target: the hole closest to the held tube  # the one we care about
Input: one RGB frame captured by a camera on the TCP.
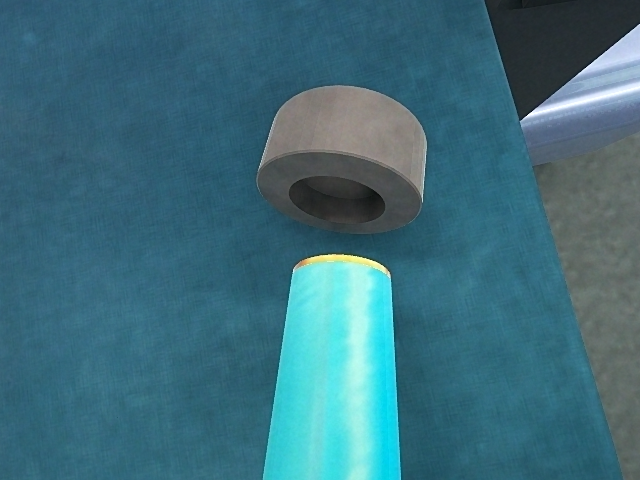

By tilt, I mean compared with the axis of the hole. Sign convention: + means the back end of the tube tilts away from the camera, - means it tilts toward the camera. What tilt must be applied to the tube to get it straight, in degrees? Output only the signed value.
+11.0
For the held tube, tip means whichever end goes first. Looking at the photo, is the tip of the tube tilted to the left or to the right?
To the left.
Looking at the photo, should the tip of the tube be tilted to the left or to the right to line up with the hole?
To the right.
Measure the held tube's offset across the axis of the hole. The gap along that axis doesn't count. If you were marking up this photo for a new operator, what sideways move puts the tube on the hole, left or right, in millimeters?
Left, 8 mm
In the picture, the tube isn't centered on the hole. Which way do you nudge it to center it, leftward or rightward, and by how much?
Leftward, 8 mm
